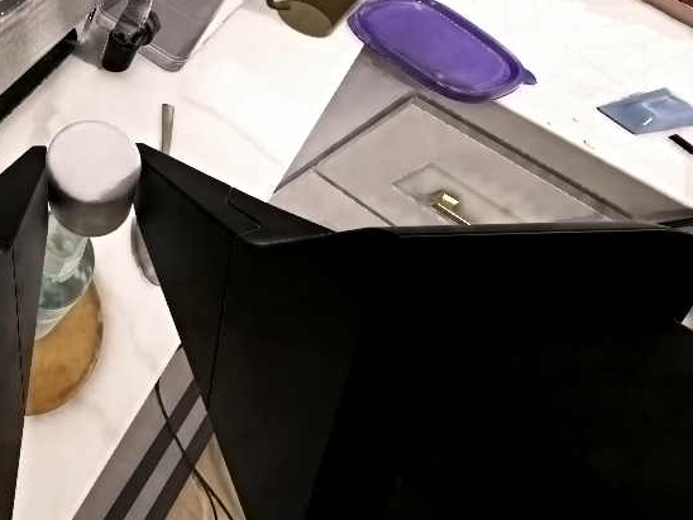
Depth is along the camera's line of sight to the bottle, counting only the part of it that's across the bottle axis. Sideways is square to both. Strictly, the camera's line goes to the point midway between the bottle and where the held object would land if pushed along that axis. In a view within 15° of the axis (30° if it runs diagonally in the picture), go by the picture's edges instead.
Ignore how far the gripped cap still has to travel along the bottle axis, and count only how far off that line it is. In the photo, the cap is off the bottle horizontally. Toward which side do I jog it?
The left side
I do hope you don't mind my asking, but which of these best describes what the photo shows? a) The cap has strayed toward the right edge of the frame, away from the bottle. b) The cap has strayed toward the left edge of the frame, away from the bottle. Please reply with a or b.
a
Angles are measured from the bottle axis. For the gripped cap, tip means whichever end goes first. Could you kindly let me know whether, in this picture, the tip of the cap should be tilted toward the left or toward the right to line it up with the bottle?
The tip should be tilted toward the left.
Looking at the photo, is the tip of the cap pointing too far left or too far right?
It's pointing too far right.
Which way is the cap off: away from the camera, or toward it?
away
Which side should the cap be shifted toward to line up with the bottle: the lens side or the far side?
the lens side
